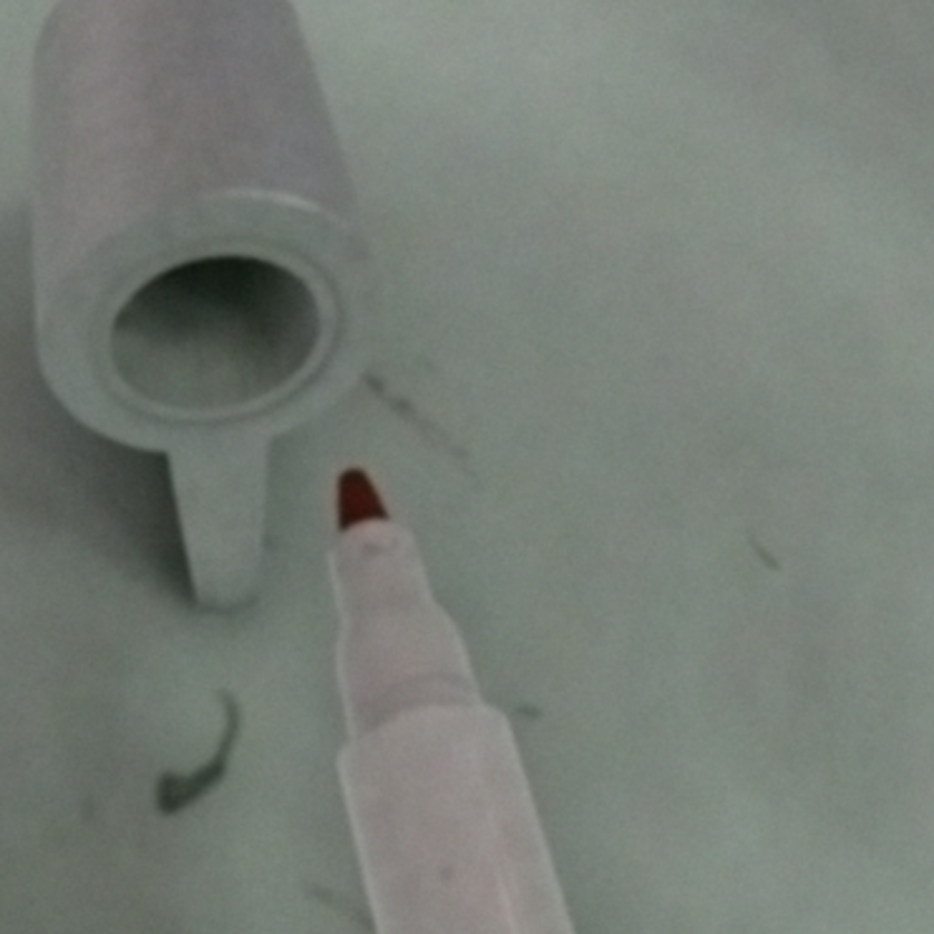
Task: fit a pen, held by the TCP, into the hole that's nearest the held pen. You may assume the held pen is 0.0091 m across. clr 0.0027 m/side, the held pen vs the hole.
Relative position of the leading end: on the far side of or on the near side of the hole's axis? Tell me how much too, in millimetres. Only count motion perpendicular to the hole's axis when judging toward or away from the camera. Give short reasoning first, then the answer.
Leading end at (351, 474), hole at (215, 336)
Gap along the axis ≈ 15.1 mm
Pushed straight in, it lands at (305, 304)
Its miss has a component of 10.2 px to the near side
Scale that way ≈ 10.49 px/mm
Offset = 10.2 / 10.49 = 1.0 mm
Answer: Near side, 1.0 mm

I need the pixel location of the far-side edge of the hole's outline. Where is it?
(234, 405)

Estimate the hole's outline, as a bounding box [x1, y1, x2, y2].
[110, 255, 321, 409]

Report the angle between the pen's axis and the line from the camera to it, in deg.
53°

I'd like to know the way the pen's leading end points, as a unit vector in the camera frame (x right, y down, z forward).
[-0.27, -0.84, 0.47]

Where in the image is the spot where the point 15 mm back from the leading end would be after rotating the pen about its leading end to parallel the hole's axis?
(411, 690)

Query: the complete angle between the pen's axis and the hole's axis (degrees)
1°
